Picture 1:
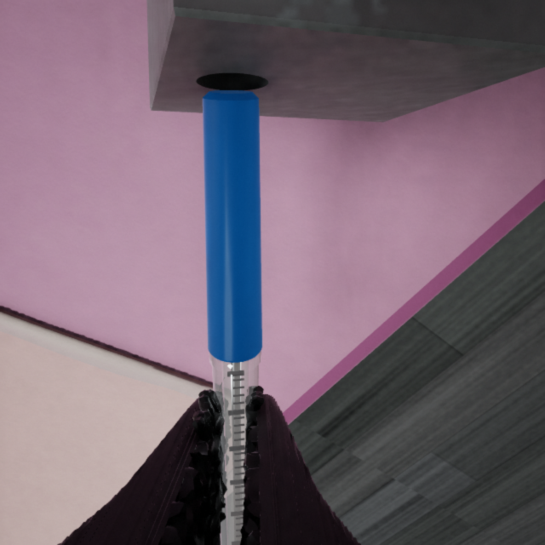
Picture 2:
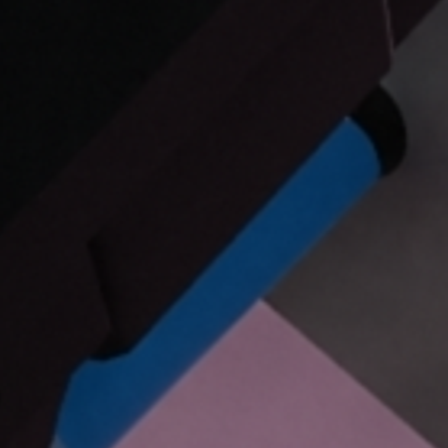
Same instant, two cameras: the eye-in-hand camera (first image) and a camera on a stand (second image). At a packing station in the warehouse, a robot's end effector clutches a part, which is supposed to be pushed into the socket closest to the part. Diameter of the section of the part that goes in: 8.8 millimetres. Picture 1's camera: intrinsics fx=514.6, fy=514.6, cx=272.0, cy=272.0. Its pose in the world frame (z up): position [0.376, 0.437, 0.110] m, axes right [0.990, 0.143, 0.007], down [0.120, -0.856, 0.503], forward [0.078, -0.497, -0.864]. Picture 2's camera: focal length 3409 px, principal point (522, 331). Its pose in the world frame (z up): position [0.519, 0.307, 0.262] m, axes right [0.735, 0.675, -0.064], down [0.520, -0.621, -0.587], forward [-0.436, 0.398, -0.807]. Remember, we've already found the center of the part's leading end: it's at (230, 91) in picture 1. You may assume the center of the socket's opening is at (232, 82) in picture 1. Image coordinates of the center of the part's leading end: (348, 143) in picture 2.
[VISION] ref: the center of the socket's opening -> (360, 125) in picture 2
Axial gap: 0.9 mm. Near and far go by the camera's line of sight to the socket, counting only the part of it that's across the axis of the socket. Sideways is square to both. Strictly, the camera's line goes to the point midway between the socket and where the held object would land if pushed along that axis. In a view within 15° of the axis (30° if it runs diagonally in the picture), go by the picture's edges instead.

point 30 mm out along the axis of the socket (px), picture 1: (234, 303)
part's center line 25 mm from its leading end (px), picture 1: (233, 260)
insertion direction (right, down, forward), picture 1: [0.00, -0.99, -0.12]
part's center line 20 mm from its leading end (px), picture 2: (201, 284)
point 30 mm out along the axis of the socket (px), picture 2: (140, 261)
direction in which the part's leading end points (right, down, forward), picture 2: [0.58, -0.61, 0.54]
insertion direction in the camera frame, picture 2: [0.54, -0.40, 0.74]
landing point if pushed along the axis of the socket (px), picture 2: (354, 139)
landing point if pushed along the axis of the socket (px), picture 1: (230, 85)

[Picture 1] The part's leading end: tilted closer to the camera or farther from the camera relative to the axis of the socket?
closer

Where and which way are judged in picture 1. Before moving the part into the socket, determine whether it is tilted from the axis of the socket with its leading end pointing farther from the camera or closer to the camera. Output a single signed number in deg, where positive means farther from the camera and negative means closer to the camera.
-17

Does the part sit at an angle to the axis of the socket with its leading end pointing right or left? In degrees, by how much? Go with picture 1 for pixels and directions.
0°

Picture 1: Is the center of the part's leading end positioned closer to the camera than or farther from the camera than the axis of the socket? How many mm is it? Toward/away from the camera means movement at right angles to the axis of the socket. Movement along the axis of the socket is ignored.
1.6 mm farther

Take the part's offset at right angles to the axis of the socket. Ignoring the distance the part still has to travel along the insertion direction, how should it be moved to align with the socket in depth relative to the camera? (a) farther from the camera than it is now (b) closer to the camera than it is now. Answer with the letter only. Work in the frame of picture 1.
b
